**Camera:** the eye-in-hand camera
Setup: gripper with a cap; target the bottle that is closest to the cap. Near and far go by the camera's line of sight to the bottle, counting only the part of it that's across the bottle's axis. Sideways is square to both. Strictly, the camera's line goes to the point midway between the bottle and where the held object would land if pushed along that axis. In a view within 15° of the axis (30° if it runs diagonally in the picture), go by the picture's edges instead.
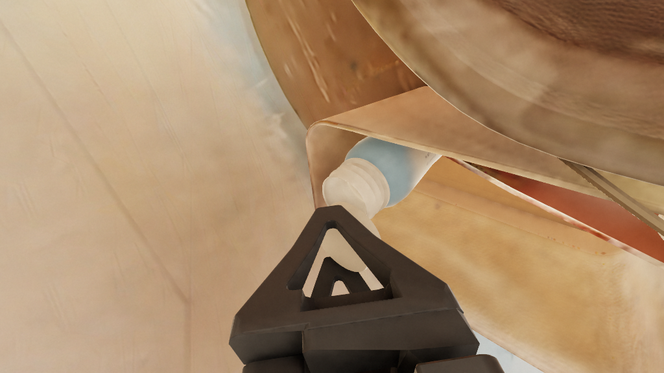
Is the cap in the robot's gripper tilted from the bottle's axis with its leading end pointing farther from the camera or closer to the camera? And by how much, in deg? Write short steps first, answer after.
If it were straight, the cap would be seen about 56° from end-on
It's seen about 58° from end-on
Its tail end leans 58 - 56 = 2° farther from the camera, so its leading end points closer to the camera
=> Closer, 2°
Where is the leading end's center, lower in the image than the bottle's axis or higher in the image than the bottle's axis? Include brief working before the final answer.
Leading end at (353, 230), bottle at (343, 202)
Gap along the axis ≈ 2.2 mm
Pushed straight on, it lands at (355, 228)
Its miss has a component of 27.3 px down in the image
Scale that way ≈ 1.68 px/mm
Offset = 27.3 / 1.68 = 16.2 mm
=> Lower
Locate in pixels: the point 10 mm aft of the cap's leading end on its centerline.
(342, 240)
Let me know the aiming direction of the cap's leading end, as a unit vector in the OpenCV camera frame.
[0.66, -0.49, 0.57]
